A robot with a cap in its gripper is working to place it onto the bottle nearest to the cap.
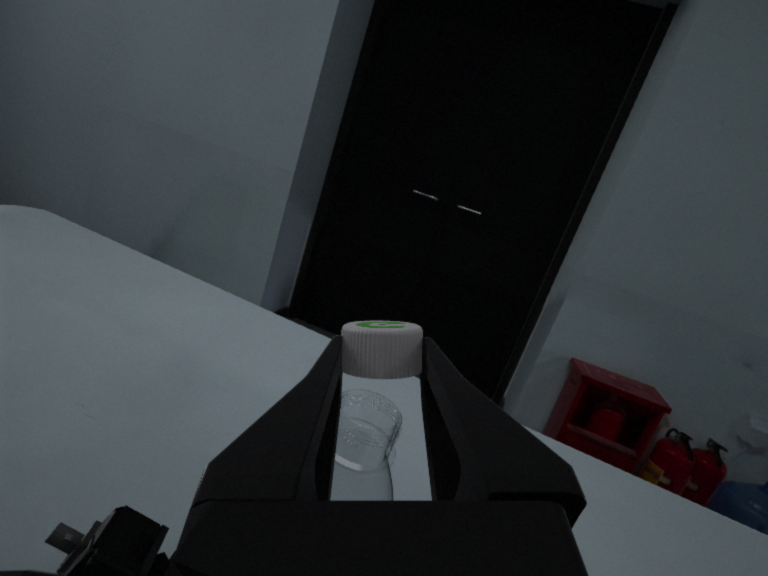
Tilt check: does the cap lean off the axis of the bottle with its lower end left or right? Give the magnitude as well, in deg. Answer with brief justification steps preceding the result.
Lower end at (381, 368)
10 mm back along its center line: (382, 342)
If it were straight, that would be at (389, 345)
The difference has a component of 8.3 px left
At about 2.62 px/mm, that's 8.3 / 2.62 = 3.2 mm
Its top leans asin(3.2 / 10) = 19° that way, so its lower end points right
Answer: right, 19°
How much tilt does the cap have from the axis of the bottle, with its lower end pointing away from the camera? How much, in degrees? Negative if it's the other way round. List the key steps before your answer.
If it were straight, the cap would be seen about 65° from end-on
It's seen about 77° from end-on
Its top leans 77 - 65 = 12° farther from the camera, so its lower end points closer to the camera
Answer: -12
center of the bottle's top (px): (370, 408)
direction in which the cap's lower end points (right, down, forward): [-0.02, 1.00, 0.03]
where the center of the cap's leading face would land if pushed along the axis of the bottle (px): (367, 407)
